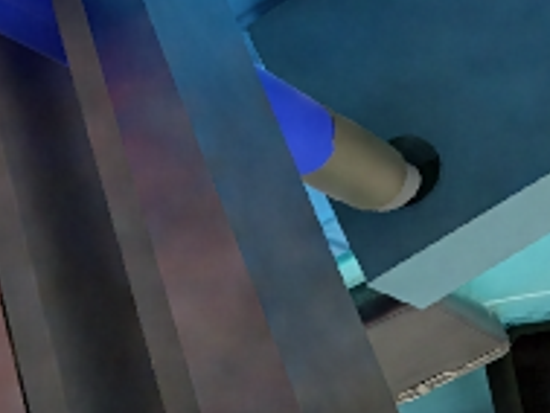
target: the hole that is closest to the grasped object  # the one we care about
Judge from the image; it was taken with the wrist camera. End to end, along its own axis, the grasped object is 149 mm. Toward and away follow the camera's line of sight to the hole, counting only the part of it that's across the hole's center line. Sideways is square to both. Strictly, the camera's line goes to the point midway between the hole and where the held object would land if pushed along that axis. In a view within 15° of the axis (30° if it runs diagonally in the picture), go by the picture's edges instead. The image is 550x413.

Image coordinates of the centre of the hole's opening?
[402, 171]

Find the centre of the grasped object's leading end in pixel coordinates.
[390, 186]

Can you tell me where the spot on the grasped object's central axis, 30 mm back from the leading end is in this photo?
[290, 131]

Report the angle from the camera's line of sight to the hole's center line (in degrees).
25.7 degrees

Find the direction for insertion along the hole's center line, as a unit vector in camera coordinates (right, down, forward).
[0.38, 0.24, 0.90]

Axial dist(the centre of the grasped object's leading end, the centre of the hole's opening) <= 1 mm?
no

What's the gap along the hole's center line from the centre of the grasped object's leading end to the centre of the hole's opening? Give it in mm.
9.6 mm

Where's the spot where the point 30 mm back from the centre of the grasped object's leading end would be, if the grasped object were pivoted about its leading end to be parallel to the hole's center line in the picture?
[288, 126]

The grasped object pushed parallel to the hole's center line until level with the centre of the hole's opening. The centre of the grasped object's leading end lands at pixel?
[418, 202]

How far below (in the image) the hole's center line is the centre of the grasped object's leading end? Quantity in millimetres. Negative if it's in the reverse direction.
2.5

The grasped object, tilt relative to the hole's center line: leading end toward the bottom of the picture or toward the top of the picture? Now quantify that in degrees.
up, 0.6 degrees

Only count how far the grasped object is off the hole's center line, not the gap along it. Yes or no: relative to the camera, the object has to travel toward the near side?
No

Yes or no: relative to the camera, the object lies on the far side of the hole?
No
